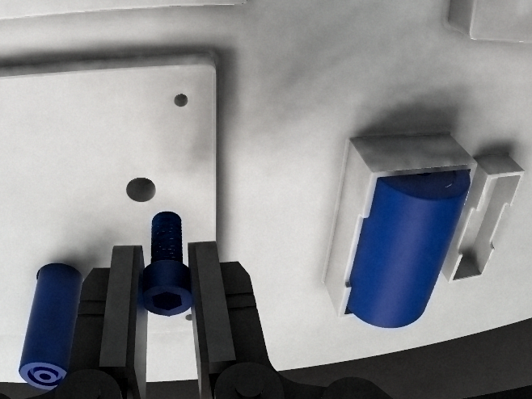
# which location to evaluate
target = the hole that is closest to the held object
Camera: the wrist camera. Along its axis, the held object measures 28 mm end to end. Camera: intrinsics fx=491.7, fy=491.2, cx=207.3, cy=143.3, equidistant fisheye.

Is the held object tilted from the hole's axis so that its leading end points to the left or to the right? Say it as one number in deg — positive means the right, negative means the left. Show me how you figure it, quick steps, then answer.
Leading end at (166, 220)
20 mm back along its center line: (166, 275)
If it were straight, that would be at (168, 270)
The difference has a component of 2.0 px to the left
At about 4.03 px/mm, that's 2.0 / 4.03 = 0.5 mm
Its back end leans asin(0.5 / 20) = 1° that way, so its leading end points to the right
Answer: 1
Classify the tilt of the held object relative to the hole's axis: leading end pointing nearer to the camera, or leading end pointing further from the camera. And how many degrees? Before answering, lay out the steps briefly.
If it were straight, the held object would be seen about 39° from end-on
It's seen about 44° from end-on
Its back end leans 44 - 39 = 5° further from the camera, so its leading end points nearer to the camera
Answer: nearer, 5°
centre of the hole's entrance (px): (141, 190)
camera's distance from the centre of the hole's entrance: 15.0 cm
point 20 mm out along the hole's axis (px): (140, 232)
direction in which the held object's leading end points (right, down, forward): [-0.07, -0.57, 0.82]
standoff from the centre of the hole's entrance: 15.1 mm
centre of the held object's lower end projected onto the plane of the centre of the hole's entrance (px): (165, 189)
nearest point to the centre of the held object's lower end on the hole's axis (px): (140, 221)
